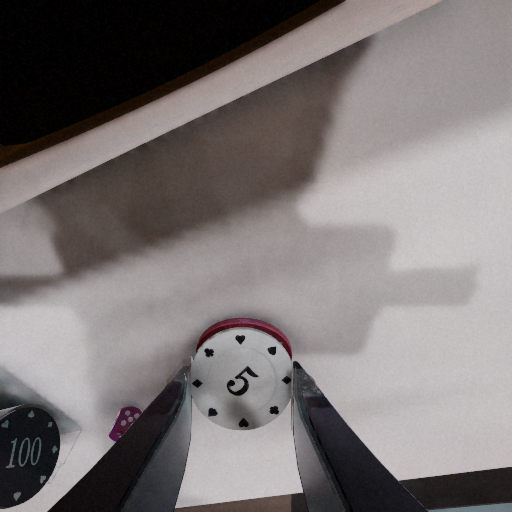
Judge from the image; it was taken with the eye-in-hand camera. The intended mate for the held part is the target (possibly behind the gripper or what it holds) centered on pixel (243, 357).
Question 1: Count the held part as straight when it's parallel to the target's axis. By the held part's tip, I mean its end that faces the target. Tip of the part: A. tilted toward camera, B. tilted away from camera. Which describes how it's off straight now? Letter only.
B

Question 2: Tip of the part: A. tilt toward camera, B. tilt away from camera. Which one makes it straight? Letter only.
A
